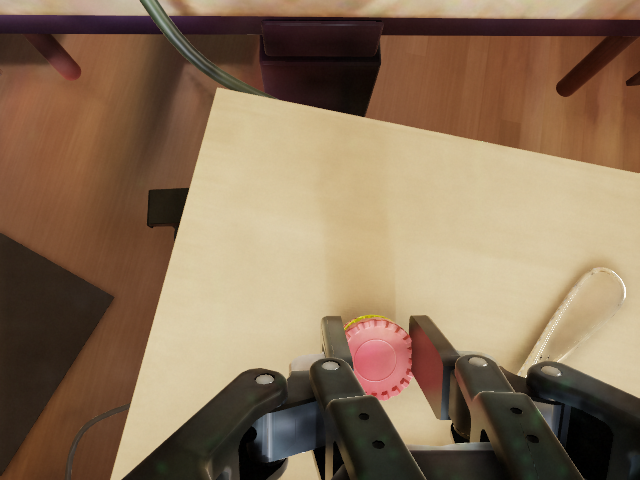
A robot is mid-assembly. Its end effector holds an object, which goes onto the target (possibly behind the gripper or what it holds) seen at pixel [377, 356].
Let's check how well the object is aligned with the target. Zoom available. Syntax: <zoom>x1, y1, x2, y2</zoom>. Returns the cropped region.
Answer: <zoom>280, 290, 460, 470</zoom>
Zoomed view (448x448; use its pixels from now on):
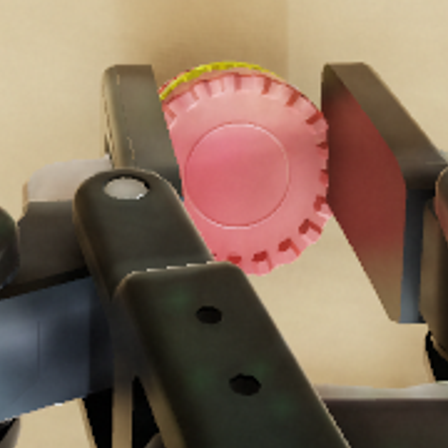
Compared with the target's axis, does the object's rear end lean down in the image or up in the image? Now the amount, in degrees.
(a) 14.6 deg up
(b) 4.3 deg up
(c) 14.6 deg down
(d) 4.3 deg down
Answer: c
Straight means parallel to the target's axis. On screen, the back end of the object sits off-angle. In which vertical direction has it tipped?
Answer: Down
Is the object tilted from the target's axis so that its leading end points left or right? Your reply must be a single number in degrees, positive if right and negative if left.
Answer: -1.2
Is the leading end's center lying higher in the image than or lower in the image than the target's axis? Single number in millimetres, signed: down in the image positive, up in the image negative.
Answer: -1
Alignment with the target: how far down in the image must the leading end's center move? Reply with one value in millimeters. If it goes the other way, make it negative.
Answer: +1
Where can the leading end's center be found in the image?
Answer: (233, 166)
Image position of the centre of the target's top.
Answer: (241, 166)
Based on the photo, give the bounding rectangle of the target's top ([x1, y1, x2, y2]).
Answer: [145, 68, 337, 268]
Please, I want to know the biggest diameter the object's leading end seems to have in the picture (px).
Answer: 203 px
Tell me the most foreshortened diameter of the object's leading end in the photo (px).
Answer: 196 px
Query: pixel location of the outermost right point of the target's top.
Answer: (338, 166)
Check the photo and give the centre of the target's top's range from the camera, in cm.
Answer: 18.7 cm
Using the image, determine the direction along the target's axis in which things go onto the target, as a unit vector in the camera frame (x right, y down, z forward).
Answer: [-0.04, 0.20, 0.98]
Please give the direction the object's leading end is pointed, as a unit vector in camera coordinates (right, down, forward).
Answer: [-0.06, -0.06, 1.00]
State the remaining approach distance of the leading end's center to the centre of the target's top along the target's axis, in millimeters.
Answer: Can't tell exactly when looking along the axis: roughly 0 to 16 mm. A look from the side would settle it.
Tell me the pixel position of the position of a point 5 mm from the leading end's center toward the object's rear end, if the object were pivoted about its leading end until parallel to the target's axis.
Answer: (238, 168)
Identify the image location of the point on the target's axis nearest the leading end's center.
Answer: (251, 170)
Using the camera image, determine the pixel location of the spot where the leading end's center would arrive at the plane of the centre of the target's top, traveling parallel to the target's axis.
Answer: (224, 163)
